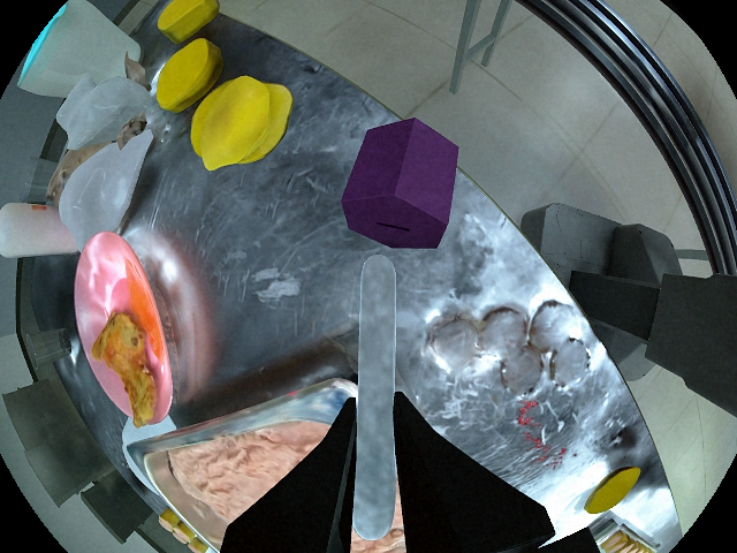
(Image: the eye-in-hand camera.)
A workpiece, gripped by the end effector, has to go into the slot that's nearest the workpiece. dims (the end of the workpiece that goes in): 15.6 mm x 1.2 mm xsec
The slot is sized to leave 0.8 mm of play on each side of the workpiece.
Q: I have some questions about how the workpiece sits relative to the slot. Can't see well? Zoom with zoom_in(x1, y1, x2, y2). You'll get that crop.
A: zoom_in(220, 160, 470, 410)
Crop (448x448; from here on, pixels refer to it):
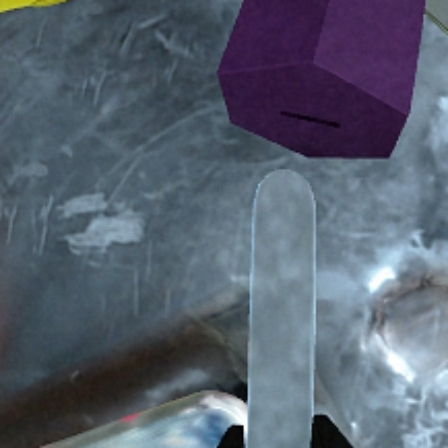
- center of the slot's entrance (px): (310, 119)
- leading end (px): (284, 170)
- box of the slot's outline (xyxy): [279, 110, 341, 128]
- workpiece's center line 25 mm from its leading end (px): (283, 265)
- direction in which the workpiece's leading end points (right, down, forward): [0.03, -0.95, 0.31]
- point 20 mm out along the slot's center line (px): (292, 185)
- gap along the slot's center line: 17.2 mm
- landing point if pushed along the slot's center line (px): (300, 112)
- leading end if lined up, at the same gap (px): (295, 176)
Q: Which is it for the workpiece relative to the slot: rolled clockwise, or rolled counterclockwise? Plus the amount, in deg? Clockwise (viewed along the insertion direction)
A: clockwise, 1°
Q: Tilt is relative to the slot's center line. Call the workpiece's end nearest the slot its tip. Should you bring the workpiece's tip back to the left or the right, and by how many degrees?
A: The right, 13°
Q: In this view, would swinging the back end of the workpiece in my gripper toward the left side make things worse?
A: No
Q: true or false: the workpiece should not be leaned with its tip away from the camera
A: true
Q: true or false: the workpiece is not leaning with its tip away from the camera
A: false
